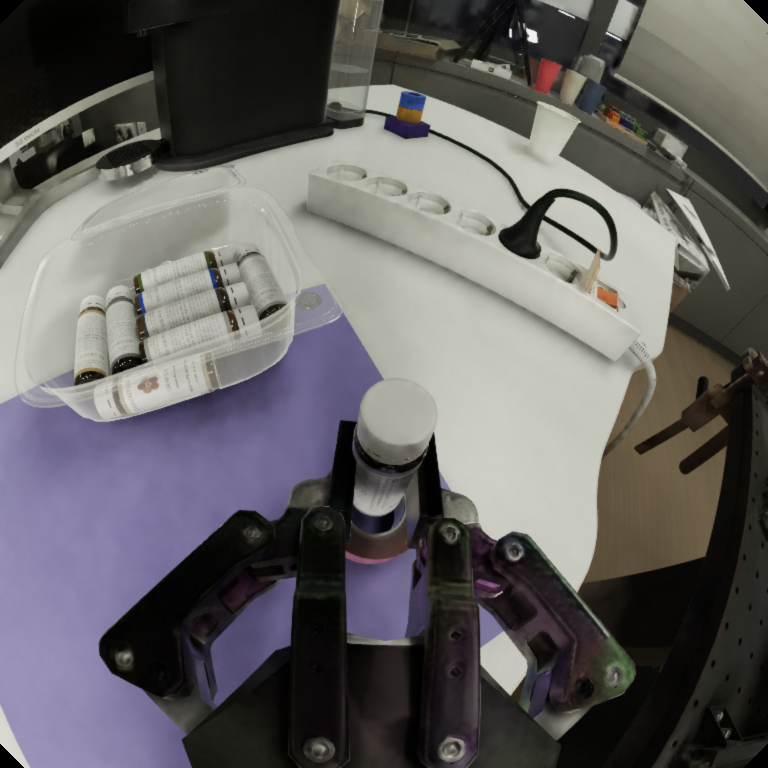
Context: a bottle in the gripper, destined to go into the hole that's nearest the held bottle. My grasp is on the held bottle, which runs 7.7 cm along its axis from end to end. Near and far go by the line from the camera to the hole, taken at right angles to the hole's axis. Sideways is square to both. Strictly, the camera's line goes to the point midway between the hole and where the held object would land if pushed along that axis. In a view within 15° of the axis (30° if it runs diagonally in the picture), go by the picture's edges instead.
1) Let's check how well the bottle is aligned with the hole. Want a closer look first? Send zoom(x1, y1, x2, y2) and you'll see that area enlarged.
zoom(280, 380, 460, 560)
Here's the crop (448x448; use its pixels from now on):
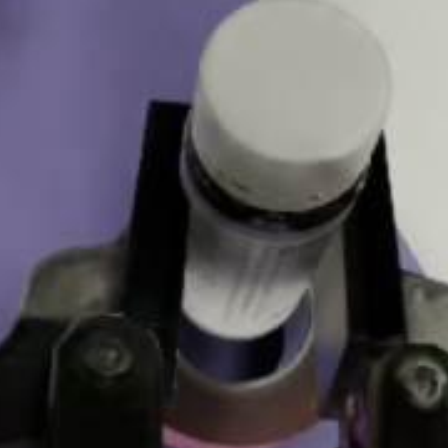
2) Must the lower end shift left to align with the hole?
No
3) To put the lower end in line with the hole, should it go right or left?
Right
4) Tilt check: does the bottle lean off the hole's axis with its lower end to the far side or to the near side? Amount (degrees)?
0°
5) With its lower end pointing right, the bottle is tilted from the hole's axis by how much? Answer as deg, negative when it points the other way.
4
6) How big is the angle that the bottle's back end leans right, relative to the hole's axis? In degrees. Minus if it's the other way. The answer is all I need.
-4
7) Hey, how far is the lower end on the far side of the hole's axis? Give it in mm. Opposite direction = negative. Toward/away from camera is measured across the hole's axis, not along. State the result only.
3.7
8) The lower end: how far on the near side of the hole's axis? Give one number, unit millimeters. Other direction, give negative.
-3.7
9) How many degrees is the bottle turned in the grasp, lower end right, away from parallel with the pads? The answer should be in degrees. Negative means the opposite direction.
0
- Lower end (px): [235, 281]
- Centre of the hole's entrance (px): [239, 310]
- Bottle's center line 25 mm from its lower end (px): [249, 236]
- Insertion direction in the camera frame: [-0.16, 0.53, 0.83]
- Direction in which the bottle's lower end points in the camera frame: [-0.11, 0.56, 0.82]
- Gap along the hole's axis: 2.4 mm
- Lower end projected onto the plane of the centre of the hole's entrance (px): [233, 285]
